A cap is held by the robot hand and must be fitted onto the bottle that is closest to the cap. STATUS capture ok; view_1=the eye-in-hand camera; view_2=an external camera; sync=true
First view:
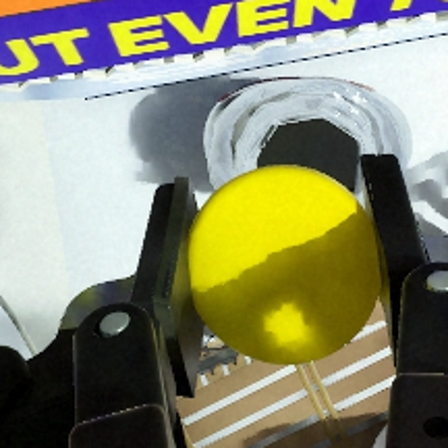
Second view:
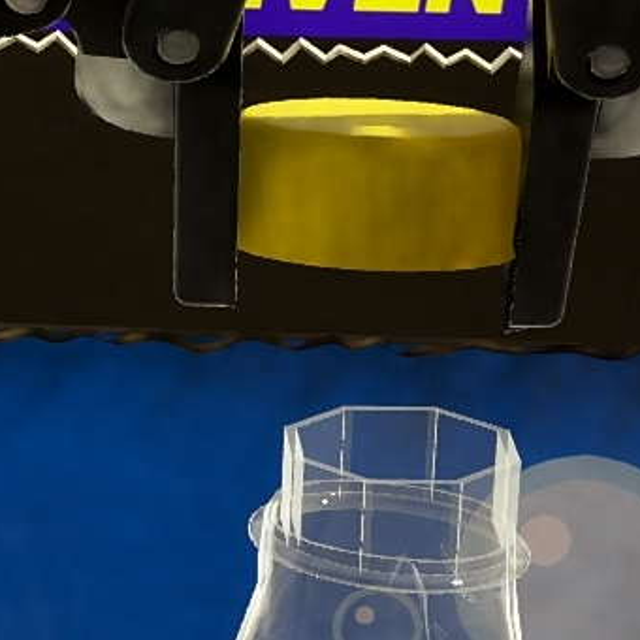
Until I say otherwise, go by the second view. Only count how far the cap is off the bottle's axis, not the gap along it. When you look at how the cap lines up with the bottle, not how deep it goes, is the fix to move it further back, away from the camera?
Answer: Yes
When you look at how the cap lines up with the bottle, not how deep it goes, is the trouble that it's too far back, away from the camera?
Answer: No
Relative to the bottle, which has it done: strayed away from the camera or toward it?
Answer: toward
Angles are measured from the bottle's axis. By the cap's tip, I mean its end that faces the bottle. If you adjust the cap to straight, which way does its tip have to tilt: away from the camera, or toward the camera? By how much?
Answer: Away from the camera, 6 degrees
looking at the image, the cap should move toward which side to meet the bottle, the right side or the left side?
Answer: the right side
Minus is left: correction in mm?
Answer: 5.1 mm
